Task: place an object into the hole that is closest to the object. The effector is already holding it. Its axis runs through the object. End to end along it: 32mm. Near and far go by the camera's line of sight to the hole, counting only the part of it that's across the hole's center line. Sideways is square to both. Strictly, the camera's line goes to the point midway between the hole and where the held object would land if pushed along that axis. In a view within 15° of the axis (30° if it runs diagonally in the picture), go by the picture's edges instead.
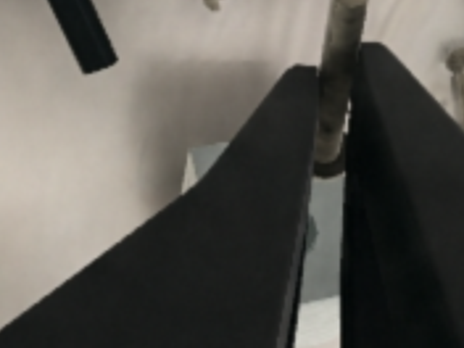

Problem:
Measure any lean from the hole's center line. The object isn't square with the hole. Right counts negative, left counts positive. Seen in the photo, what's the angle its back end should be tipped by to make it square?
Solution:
-8°

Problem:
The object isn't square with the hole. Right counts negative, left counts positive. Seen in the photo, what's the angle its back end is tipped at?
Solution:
8°

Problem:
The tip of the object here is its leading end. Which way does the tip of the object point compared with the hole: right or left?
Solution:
Right

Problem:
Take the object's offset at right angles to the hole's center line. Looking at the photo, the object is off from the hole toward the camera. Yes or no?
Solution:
Yes
